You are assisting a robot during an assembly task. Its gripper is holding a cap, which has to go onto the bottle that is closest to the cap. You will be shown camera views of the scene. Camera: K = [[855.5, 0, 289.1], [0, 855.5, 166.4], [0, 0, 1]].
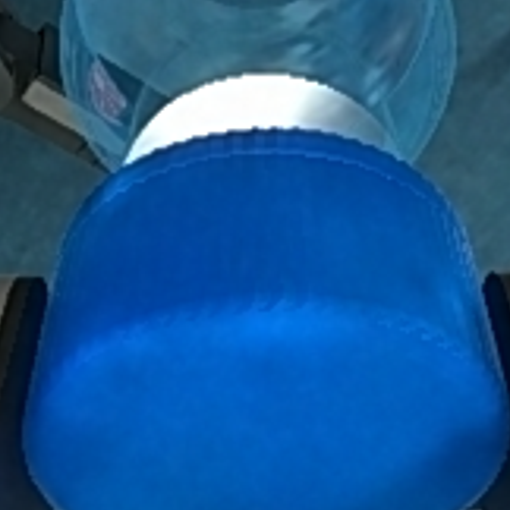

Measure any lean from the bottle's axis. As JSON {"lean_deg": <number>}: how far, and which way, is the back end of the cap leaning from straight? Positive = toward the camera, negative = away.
{"lean_deg": -12}
